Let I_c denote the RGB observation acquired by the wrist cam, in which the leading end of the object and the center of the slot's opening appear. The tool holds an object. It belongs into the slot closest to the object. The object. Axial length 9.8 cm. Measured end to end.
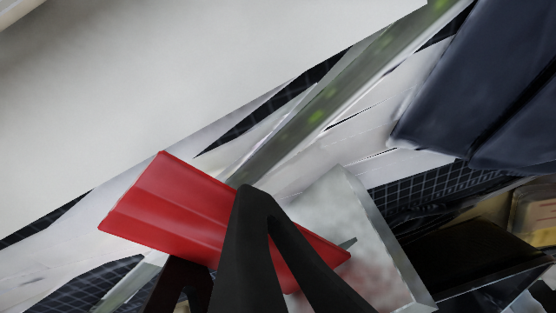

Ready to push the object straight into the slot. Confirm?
No. Swing the object's back end 5° down in the image and 5° towards the camera, pivoting on its leading end. Move the object 8 mm up in the image. Then slide it straight in.
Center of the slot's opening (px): (322, 260)
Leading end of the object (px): (318, 275)
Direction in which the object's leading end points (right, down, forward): [0.72, 0.50, 0.49]
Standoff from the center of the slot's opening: 1 mm
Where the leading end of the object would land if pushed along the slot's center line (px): (319, 276)
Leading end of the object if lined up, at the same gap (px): (321, 260)
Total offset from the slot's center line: 8 mm
